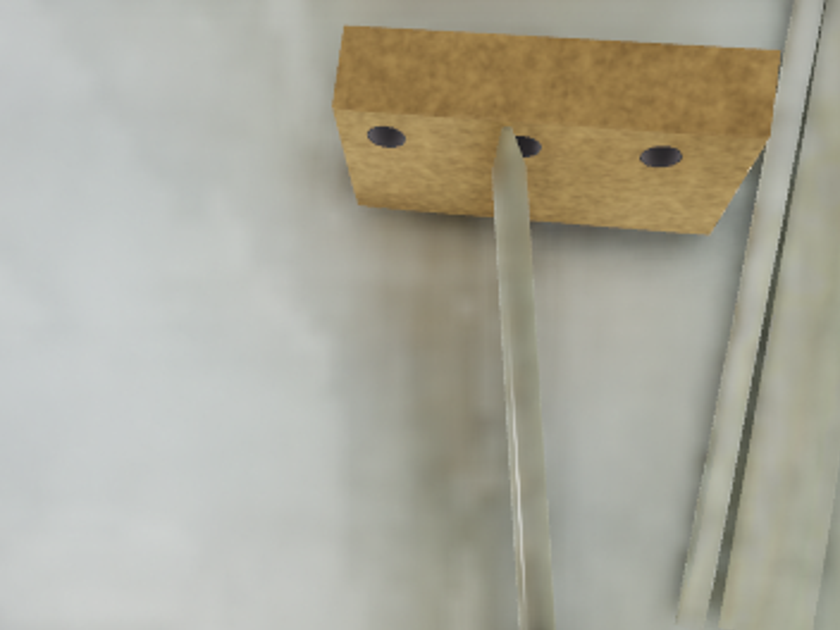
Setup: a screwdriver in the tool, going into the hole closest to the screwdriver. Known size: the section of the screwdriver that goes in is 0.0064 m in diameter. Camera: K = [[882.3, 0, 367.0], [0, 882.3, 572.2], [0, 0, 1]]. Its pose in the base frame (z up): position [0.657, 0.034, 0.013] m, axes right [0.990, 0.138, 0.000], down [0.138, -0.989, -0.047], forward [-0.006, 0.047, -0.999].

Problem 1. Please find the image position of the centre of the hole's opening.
(521,146)
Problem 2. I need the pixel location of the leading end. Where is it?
(506,129)
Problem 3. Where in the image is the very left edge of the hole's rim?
(502,145)
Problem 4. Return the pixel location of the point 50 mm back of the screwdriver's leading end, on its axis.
(523,383)
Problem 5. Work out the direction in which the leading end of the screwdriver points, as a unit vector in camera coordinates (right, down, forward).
[-0.05, -0.99, 0.11]
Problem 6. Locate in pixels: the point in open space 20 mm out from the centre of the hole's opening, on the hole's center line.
(507,244)
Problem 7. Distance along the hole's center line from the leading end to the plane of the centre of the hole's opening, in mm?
2 mm
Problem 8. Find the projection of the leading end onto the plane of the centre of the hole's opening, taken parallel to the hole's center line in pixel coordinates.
(507,121)
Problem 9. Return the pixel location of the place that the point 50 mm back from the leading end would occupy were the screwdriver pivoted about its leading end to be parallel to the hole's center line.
(471,386)
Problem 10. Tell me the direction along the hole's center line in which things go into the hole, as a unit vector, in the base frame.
[0.00, 1.00, 0.00]
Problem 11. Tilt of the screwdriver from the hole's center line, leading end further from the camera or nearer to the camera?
further
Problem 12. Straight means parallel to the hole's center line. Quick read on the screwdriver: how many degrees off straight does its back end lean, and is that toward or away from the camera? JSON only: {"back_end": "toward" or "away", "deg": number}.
{"back_end": "toward", "deg": 3}
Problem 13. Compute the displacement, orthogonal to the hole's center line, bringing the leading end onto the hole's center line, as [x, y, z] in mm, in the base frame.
[4.0, 0.0, -8.2]
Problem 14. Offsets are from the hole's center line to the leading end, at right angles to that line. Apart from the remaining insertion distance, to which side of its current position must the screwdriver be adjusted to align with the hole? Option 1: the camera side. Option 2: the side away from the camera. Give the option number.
2
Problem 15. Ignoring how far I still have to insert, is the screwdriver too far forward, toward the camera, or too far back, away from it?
It's too far forward.
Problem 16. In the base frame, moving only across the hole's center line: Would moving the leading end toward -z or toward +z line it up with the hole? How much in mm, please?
-z, 8 mm
